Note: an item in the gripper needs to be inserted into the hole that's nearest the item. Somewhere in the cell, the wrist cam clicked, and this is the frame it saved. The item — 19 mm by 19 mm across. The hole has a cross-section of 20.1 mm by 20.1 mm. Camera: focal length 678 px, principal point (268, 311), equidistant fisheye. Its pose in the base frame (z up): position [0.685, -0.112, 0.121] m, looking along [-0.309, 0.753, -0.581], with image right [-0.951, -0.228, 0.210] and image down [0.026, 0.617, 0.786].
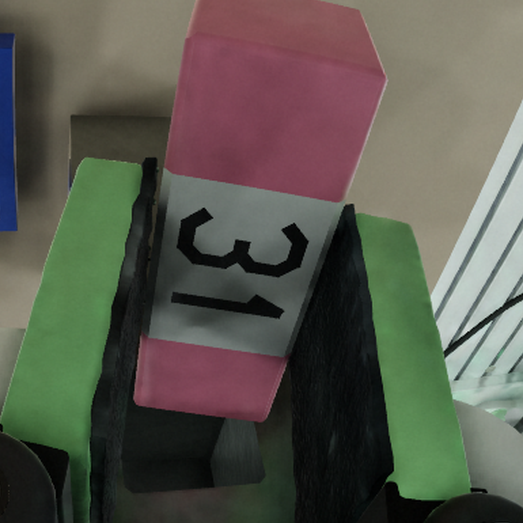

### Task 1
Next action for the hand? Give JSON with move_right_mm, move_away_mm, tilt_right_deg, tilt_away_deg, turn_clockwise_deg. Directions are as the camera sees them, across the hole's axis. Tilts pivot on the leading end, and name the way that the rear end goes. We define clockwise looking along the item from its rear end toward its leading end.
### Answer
{"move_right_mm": 0.0, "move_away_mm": -8.7, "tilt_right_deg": 2, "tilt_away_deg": -6, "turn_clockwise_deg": -13}
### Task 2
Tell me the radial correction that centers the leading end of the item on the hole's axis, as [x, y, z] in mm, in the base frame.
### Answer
[3.3, 0.0, 8.0]
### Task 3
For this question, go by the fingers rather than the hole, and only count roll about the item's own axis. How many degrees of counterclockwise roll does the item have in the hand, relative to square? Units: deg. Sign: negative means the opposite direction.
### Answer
0
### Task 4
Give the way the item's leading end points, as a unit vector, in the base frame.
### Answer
[0.01, 0.99, 0.11]
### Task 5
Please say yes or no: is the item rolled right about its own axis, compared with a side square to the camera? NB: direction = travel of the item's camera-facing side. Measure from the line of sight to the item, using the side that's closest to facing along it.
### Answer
yes
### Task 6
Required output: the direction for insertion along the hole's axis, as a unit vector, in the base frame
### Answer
[0.00, 1.00, 0.00]
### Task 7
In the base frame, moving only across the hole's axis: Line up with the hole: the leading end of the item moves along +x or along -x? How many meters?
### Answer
+x, 0.0033 m
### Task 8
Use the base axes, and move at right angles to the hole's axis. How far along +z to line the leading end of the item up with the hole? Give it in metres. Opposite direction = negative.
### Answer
0.0080
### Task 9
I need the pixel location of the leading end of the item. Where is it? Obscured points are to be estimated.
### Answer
(203, 367)
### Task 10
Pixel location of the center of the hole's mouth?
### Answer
(187, 425)
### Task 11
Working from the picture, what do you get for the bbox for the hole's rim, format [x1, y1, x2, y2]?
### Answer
[112, 365, 267, 494]
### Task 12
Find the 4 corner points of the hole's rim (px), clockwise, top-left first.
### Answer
(112, 370), (241, 365), (267, 482), (125, 494)
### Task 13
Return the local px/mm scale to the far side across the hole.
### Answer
5.9
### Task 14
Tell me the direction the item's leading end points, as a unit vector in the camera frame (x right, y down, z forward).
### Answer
[-0.22, 0.70, 0.68]
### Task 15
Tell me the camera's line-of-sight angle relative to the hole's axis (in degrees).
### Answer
30°
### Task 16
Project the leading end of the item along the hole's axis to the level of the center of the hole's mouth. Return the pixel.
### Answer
(200, 378)
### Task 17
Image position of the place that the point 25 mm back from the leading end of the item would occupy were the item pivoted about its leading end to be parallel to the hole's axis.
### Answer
(234, 252)
